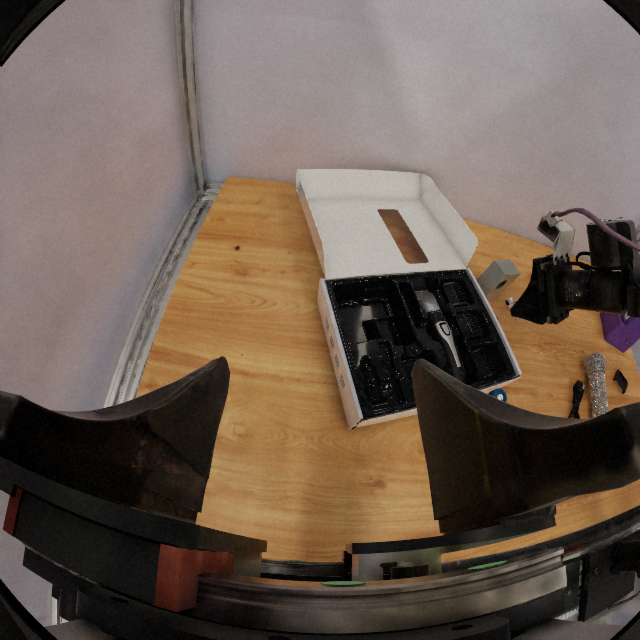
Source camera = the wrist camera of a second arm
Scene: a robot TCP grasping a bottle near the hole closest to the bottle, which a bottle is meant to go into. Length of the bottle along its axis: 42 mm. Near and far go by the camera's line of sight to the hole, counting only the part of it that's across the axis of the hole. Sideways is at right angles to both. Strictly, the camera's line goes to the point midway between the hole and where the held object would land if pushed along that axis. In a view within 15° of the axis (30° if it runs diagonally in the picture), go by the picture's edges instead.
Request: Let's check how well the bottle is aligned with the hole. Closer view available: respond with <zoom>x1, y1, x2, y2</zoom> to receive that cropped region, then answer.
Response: <zoom>460, 250, 560, 350</zoom>
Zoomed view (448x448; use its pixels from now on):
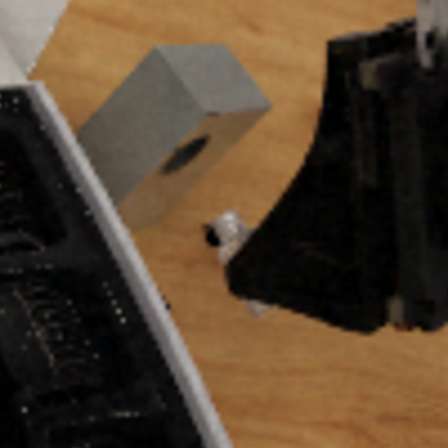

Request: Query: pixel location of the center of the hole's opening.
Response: [184, 155]

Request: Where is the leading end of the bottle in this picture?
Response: [223, 215]

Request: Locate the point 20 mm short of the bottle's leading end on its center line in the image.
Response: [248, 260]

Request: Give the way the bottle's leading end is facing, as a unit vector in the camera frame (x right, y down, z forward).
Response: [-0.37, -0.86, 0.34]

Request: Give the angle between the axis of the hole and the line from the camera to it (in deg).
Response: 75

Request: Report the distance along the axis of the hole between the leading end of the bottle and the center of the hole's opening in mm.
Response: 32 mm

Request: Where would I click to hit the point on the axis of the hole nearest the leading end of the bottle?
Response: [229, 218]

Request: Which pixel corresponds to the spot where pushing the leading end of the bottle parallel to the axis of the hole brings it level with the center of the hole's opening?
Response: [178, 152]

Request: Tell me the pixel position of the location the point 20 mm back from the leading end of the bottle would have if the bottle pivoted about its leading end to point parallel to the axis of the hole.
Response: [251, 257]

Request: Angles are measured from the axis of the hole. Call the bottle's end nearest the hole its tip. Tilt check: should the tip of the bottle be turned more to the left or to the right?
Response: left

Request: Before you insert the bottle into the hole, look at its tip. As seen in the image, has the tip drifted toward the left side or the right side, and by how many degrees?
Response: The right side, 5 degrees

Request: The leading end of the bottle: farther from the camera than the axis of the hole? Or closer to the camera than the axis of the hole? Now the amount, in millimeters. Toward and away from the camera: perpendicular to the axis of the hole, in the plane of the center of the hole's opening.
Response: Unclear from this view: probably between 20 mm closer and 10 mm farther. I'd look again from closer, or from another side.
